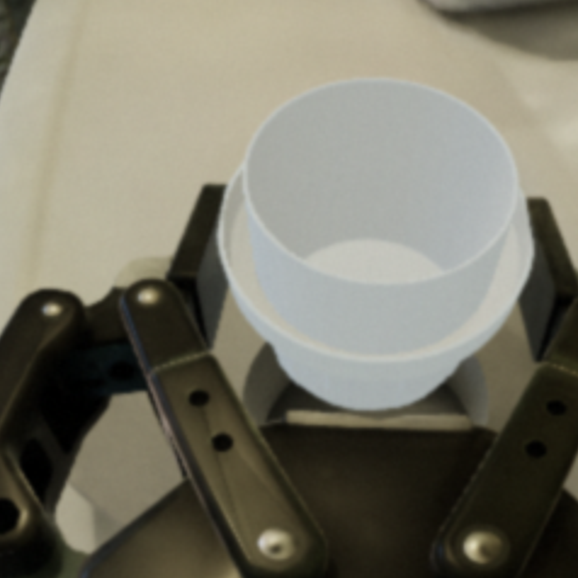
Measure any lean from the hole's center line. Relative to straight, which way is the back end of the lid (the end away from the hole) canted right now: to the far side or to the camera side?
Camera side
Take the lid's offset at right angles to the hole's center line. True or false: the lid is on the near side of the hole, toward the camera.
False
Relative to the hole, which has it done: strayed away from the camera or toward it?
away
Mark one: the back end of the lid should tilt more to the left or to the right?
left
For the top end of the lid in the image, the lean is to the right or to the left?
right
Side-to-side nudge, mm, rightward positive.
-2.0 mm
